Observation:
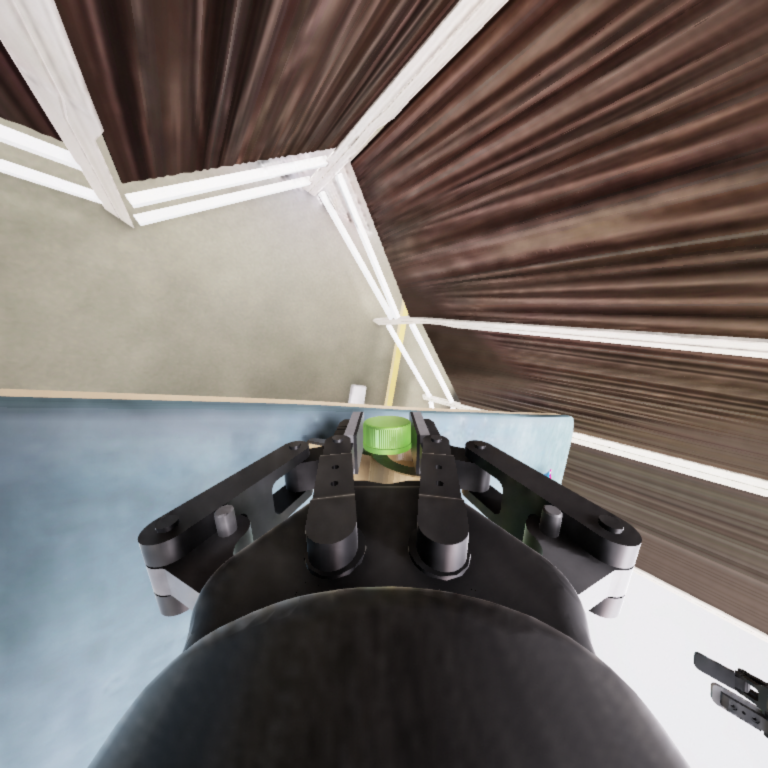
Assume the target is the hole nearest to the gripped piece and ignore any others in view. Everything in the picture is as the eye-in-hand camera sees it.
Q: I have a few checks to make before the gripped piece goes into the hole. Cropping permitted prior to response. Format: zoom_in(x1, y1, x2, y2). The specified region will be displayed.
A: zoom_in(330, 350, 490, 510)
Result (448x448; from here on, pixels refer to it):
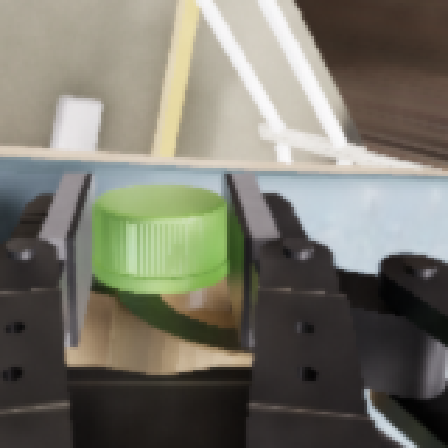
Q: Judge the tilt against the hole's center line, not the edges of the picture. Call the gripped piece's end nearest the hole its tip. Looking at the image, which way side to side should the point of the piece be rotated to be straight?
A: Left
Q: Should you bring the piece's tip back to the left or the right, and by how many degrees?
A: The left, 7°
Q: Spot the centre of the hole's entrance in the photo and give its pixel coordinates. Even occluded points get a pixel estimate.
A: (228, 298)
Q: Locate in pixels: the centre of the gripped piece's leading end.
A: (160, 267)
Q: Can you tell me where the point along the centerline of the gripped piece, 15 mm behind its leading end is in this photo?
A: (159, 202)
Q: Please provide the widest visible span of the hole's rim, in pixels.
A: 140 px
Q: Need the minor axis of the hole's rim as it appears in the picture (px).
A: 53 px
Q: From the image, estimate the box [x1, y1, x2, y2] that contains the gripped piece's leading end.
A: [93, 245, 228, 294]
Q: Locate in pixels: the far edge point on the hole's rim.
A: (228, 273)
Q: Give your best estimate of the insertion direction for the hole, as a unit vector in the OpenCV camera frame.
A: [-0.12, 0.99, 0.11]
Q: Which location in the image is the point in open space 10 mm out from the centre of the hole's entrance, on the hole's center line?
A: (234, 255)
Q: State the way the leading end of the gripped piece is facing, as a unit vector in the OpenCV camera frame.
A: [0.01, 0.99, 0.11]
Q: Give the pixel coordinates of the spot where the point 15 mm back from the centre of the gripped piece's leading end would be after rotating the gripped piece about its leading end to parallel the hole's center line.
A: (168, 202)
